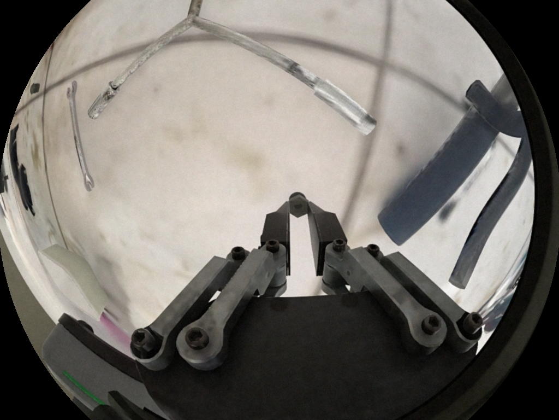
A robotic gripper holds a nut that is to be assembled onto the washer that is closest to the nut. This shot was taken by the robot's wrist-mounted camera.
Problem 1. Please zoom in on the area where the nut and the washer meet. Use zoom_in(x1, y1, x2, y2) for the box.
zoom_in(240, 150, 340, 250)
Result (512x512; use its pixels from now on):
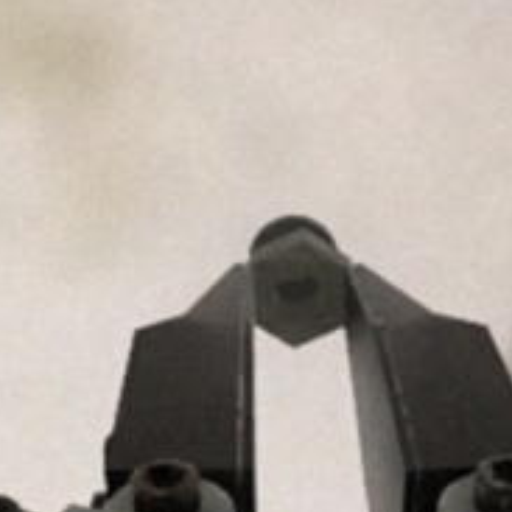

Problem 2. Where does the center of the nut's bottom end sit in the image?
(297, 279)

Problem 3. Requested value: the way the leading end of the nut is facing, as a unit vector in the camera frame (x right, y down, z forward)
[0.04, -0.43, 0.90]

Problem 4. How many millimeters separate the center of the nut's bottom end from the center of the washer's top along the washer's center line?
2 mm

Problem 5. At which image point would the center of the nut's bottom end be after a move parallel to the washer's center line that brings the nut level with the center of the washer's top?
(296, 274)

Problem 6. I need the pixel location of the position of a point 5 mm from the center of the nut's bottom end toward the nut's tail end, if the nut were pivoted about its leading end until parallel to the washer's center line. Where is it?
(298, 293)

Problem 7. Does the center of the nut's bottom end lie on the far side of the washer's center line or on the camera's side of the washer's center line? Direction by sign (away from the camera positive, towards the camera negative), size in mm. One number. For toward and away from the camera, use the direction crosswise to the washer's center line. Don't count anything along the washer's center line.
2

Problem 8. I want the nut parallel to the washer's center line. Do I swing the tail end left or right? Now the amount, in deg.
0°

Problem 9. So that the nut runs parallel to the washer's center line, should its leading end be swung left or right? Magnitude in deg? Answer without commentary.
0°

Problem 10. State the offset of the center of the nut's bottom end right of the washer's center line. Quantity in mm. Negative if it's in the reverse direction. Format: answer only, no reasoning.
0

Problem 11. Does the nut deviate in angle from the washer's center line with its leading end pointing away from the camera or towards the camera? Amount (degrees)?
2° towards
